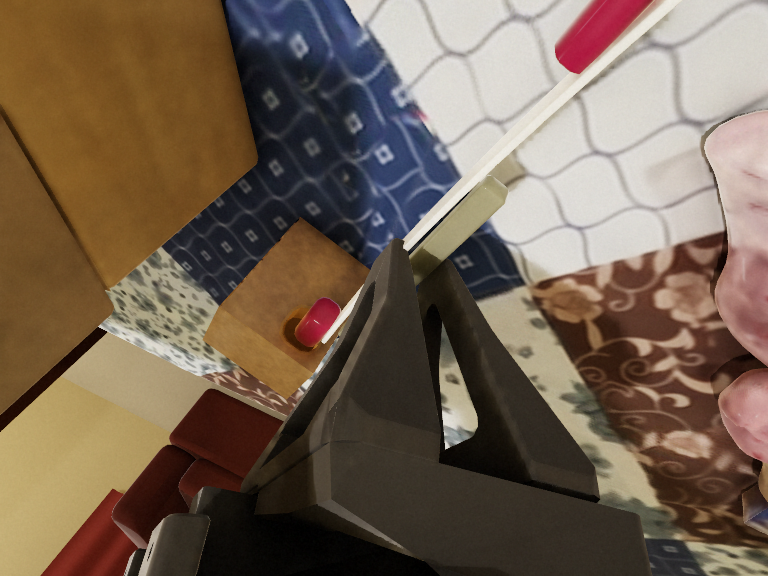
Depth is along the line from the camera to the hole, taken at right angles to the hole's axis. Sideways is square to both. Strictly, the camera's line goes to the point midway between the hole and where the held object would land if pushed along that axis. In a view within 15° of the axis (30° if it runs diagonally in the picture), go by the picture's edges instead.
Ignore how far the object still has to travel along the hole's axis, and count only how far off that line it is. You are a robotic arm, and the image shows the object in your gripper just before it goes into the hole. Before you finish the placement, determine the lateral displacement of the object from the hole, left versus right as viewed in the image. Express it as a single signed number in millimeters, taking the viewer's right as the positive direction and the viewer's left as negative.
+2.1 mm
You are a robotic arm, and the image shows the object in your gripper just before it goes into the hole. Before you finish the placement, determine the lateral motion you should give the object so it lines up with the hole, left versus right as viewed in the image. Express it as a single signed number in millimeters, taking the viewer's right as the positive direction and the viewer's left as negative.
-2.1 mm
